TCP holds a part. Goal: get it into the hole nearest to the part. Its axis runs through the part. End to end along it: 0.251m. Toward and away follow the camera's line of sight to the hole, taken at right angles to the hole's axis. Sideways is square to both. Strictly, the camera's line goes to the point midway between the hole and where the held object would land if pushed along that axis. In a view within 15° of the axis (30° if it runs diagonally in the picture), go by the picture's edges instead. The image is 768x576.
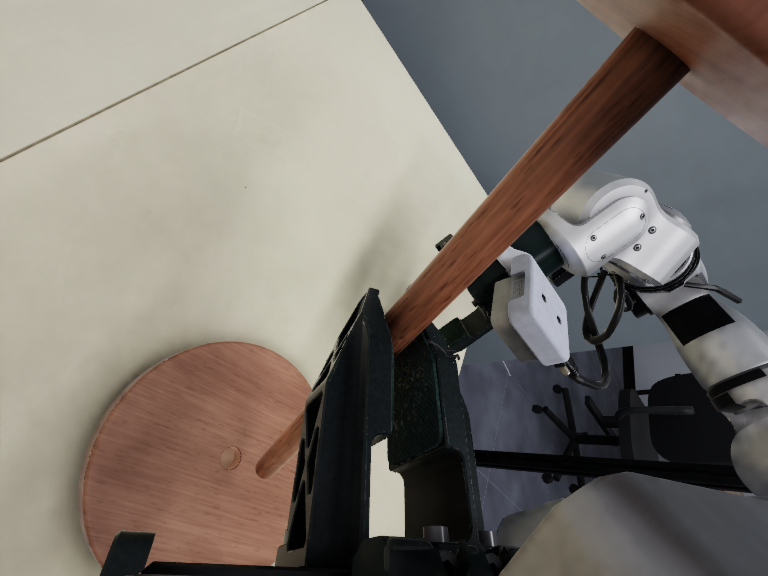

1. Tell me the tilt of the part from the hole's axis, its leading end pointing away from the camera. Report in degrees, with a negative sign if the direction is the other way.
+17
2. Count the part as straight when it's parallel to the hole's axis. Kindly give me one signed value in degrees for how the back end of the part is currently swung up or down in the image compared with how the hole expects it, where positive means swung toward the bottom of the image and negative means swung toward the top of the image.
-18°
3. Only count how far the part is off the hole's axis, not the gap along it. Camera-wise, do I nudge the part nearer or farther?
nearer
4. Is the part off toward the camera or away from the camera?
away from the camera
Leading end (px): (265, 468)
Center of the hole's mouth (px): (231, 458)
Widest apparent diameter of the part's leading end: 23 px
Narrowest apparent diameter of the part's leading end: 21 px
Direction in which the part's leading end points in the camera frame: [-0.48, 0.60, 0.64]
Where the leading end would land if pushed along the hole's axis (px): (239, 463)
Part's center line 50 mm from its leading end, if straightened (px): (317, 477)
